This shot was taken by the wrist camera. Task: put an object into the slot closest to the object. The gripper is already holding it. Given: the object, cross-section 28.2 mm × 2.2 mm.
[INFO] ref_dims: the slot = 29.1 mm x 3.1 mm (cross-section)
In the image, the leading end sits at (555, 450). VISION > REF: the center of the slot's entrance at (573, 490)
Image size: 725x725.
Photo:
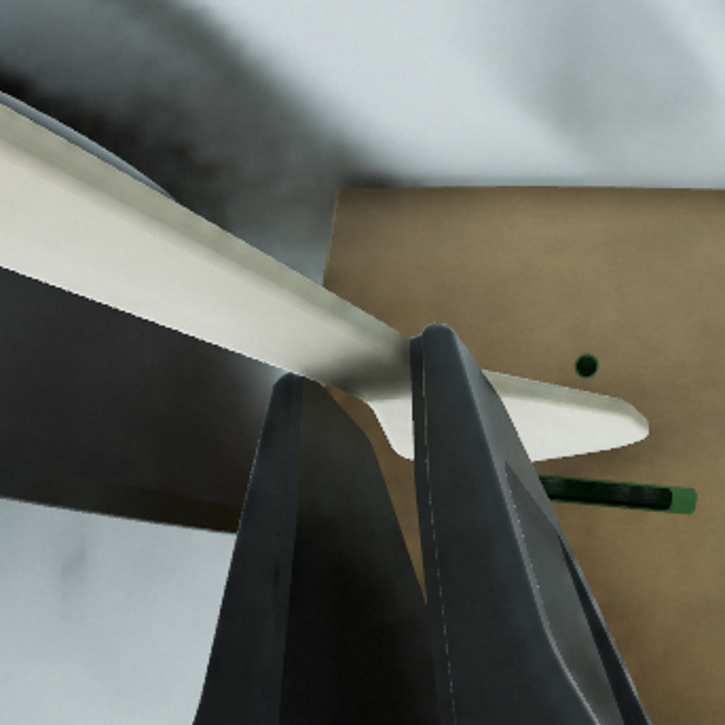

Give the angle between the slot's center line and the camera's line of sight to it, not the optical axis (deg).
14°
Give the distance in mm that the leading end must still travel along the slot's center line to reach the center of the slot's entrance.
Unclear when looking along the axis: about 8 to 25 mm. A side view would settle it.
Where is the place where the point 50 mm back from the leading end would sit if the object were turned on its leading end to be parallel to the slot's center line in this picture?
(421, 374)
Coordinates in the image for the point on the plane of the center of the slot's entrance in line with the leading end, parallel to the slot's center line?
(575, 461)
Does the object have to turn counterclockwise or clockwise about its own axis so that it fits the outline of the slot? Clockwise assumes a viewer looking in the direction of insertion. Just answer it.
clockwise
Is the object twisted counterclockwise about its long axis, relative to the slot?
yes
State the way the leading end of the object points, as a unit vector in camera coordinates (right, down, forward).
[0.34, 0.11, 0.93]
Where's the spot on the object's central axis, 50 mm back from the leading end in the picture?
(424, 389)
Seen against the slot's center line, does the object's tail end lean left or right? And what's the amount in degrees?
0°
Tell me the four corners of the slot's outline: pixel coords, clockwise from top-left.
(480, 471), (673, 489), (670, 510), (477, 491)
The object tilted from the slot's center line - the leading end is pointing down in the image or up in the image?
up
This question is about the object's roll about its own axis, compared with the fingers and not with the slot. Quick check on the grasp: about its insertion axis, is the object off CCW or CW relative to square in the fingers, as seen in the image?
CW
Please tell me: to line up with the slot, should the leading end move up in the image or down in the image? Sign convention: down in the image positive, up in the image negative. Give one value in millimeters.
4
